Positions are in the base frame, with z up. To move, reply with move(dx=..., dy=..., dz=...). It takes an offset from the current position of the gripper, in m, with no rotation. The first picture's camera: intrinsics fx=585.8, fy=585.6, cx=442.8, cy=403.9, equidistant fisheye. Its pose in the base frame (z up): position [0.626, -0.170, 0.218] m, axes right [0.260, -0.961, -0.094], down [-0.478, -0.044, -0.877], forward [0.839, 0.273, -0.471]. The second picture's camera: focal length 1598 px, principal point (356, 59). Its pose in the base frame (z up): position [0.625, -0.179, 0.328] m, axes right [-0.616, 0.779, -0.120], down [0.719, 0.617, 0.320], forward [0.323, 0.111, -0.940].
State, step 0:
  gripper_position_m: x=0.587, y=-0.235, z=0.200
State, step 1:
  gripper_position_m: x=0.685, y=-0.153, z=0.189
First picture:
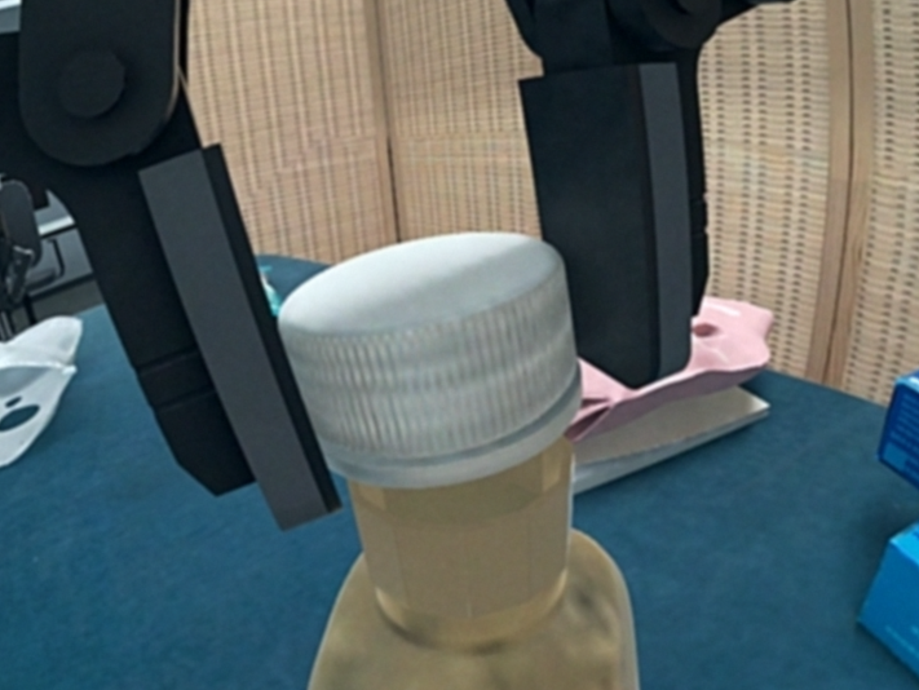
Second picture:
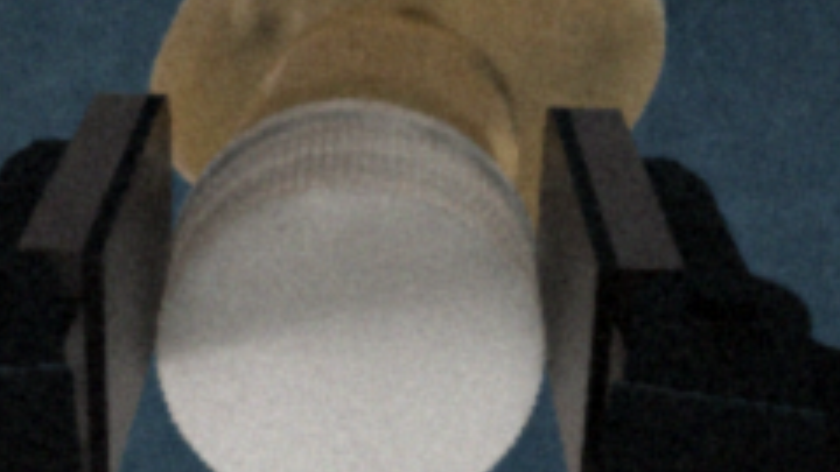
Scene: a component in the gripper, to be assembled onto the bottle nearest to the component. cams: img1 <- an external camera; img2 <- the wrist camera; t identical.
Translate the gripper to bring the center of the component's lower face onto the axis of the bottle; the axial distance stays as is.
move(dx=-0.002, dy=-0.002, dz=0.000)

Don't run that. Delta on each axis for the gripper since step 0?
x=0.098, y=0.082, z=-0.011

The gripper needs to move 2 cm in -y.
move(dx=0.000, dy=-0.020, dz=0.000)
